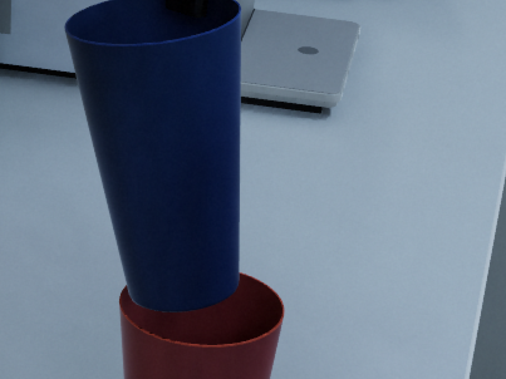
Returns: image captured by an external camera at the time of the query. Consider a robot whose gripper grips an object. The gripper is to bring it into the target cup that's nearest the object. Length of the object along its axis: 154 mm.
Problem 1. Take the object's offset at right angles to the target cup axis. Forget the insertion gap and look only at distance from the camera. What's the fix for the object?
Move it away from the camera.
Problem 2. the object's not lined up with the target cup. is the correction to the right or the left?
to the right
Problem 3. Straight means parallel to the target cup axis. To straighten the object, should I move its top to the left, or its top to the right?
Top to the right
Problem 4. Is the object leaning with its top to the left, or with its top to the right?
Top to the left
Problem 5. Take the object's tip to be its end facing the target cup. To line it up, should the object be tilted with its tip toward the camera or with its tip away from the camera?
Tilt it 4° with its tip away from the camera.
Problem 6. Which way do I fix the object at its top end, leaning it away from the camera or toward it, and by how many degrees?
Toward the camera, 4°
